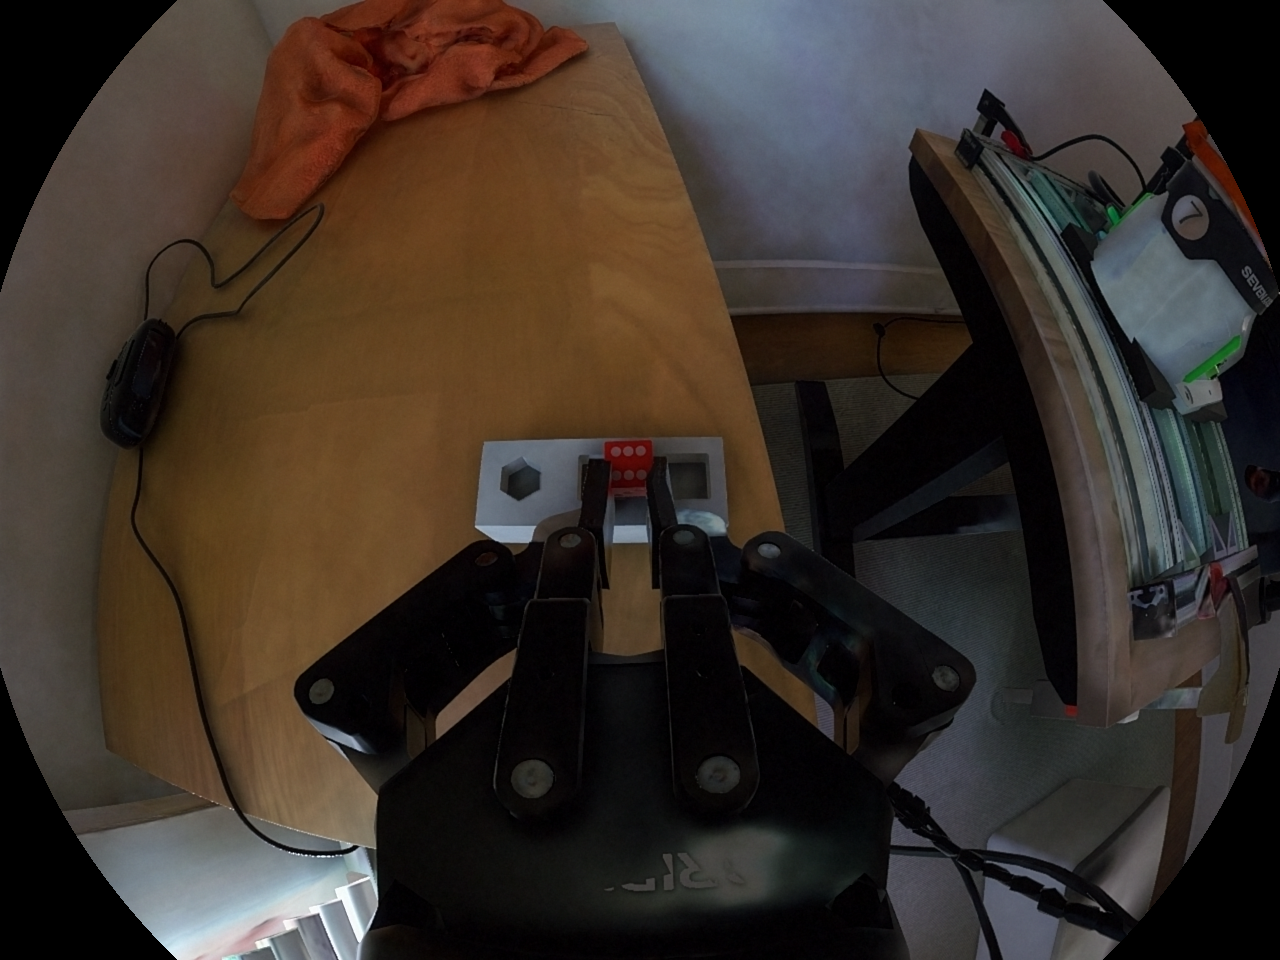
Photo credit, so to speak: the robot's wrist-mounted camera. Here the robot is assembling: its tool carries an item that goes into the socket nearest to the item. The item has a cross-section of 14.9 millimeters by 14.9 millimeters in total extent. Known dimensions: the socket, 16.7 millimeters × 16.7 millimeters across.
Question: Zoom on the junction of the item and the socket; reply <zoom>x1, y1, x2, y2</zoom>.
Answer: <zoom>550, 350, 760, 560</zoom>
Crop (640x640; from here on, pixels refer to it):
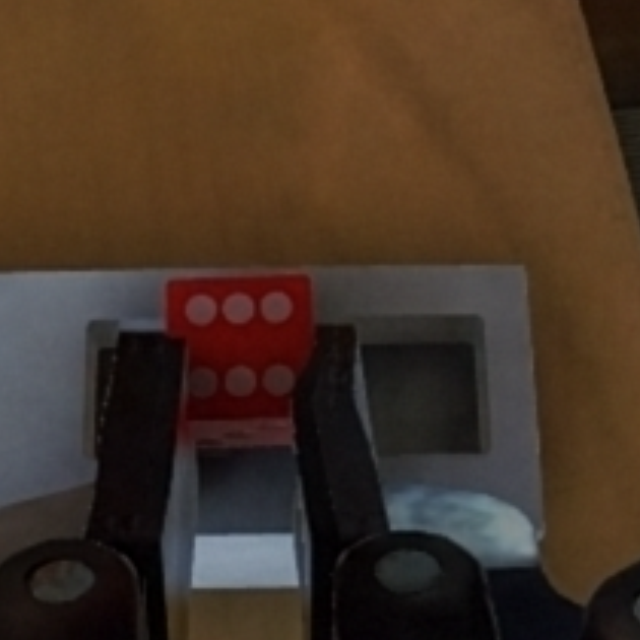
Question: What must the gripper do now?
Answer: Swing the item's tail end 5.4° away from the camera, pivoting on its bottom. Shift the item 9.6 mm left and 2.4 mm away from the camera. Then guide it straight in.
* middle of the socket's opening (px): (157, 387)
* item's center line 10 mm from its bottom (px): (241, 357)
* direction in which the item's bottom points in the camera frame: [0.02, 0.23, 0.97]
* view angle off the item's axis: 14.2°
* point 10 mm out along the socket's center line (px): (149, 356)
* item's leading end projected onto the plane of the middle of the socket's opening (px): (246, 391)
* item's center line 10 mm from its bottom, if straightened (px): (242, 348)
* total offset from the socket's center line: 9.9 mm
